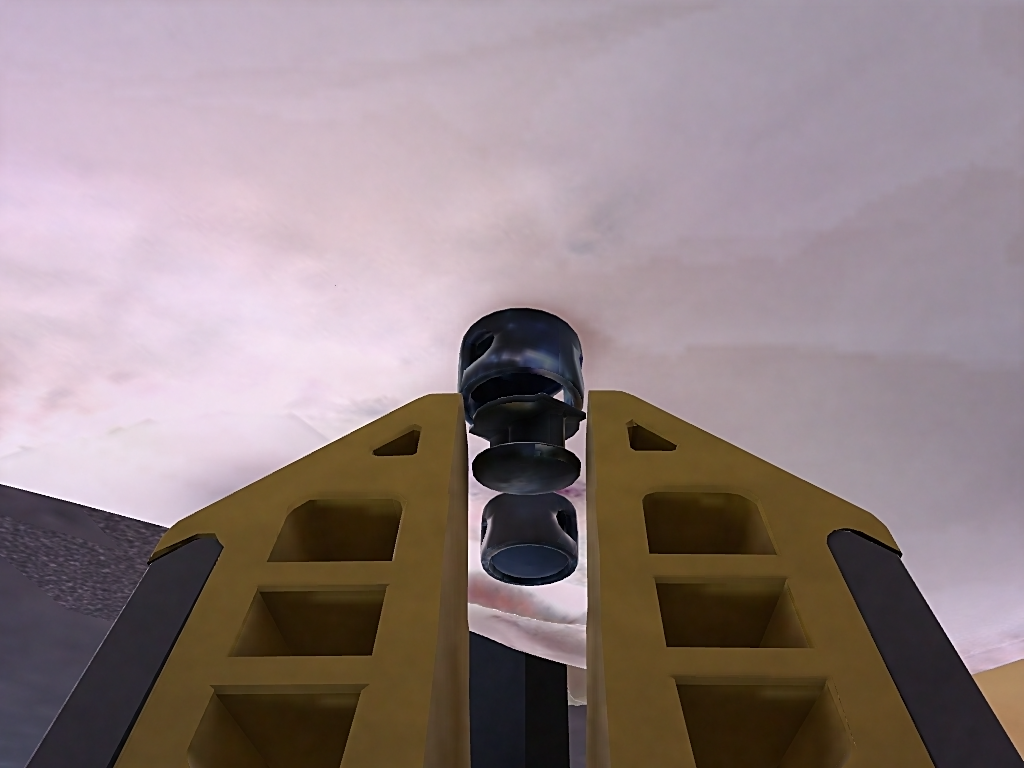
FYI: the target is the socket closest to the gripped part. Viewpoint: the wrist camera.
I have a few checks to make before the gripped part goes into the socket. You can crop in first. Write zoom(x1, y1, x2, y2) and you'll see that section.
zoom(390, 310, 600, 520)
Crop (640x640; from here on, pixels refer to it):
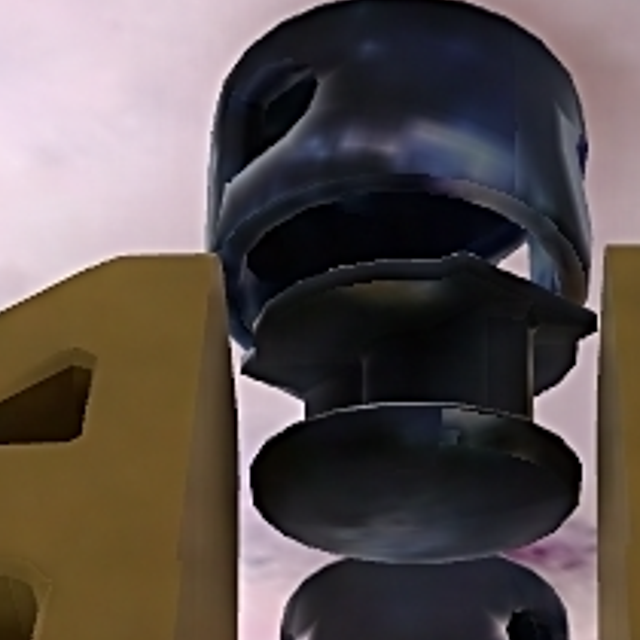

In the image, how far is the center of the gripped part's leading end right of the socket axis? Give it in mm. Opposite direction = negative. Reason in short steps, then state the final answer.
Leading end at (416, 330), socket at (398, 296)
Gap along the axis ≈ 3.5 mm
Pushed straight in, it lands at (416, 263)
Its miss has a component of 17.7 px right
Scale that way ≈ 23.97 px/mm
Offset = 17.7 / 23.97 = 0.7 mm
Answer: +0.7

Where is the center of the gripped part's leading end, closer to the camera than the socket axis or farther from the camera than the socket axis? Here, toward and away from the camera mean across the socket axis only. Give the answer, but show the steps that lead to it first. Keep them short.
Leading end at (416, 330), socket at (398, 296)
Gap along the axis ≈ 3.5 mm
Pushed straight in, it lands at (416, 263)
Its miss has a component of 33.1 px closer to the camera
Scale that way ≈ 14.66 px/mm
Offset = 33.1 / 14.66 = 2.3 mm
Answer: closer

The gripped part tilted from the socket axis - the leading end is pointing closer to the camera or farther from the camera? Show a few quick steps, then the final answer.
Leading end at (416, 330)
10 mm back along its center line: (415, 562)
If it were straight, that would be at (415, 540)
The difference has a component of 25.5 px farther from the camera
At about 13.85 px/mm, that's 25.5 / 13.85 = 1.8 mm
Its back end leans asin(1.8 / 10) = 10° that way, so its leading end points closer to the camera
Answer: closer

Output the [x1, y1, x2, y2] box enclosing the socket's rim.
[240, 195, 556, 387]

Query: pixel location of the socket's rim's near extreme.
(398, 194)

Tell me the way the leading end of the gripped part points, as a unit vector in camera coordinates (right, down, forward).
[0.01, -0.88, 0.47]
